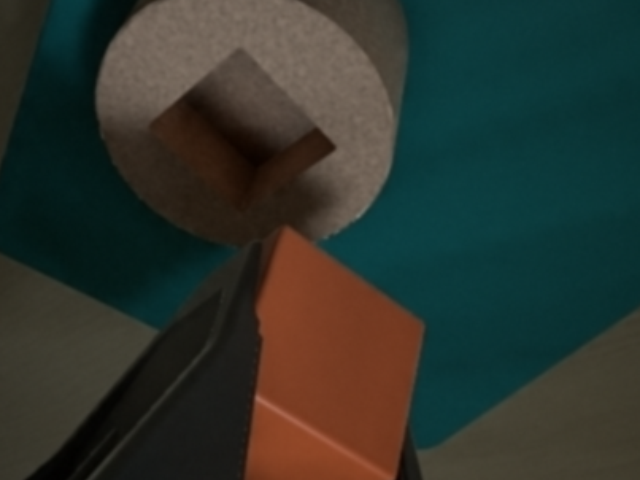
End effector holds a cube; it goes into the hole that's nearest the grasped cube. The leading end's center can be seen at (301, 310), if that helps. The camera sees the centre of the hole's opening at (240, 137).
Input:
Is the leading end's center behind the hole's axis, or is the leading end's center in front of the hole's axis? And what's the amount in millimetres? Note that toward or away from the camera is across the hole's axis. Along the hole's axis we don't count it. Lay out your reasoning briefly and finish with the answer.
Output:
Leading end at (301, 310), hole at (240, 137)
Gap along the axis ≈ 50.9 mm
Pushed straight in, it lands at (341, 138)
Its miss has a component of 29.3 px toward the viewer
Scale that way ≈ 3.93 px/mm
Offset = 29.3 / 3.93 = 7.5 mm
Final answer: 7.5 mm in front
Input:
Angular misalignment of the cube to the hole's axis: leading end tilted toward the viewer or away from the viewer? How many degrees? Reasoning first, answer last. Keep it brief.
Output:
If it were straight, the cube would be seen about 47° from end-on
It's seen about 53° from end-on
Its rear end leans 53 - 47 = 6° away from the viewer, so its leading end points toward the viewer
Final answer: 6° toward
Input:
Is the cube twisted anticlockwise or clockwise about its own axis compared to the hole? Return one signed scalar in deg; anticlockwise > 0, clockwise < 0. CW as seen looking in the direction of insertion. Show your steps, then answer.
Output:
Across its leading end, its midline runs from (232, 263) to (366, 354)
Matched to the hole, that would run from (240, 257) to (357, 358)
So it's rolled about 9° anticlockwise
Final answer: 9
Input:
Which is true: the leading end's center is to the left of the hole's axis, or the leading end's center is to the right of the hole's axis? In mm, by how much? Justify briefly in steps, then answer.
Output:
Leading end at (301, 310), hole at (240, 137)
Gap along the axis ≈ 50.9 mm
Pushed straight in, it lands at (341, 138)
Its miss has a component of 97.1 px to the right
Scale that way ≈ 4.67 px/mm
Offset = 97.1 / 4.67 = 20.8 mm
Final answer: 20.8 mm right
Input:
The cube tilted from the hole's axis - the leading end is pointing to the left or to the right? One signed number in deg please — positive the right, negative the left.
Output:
2
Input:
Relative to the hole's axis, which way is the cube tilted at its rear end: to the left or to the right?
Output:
Left
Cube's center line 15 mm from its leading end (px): (279, 382)
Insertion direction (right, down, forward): [0.22, -0.73, 0.64]
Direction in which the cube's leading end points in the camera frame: [0.28, -0.78, 0.56]
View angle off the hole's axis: 37°
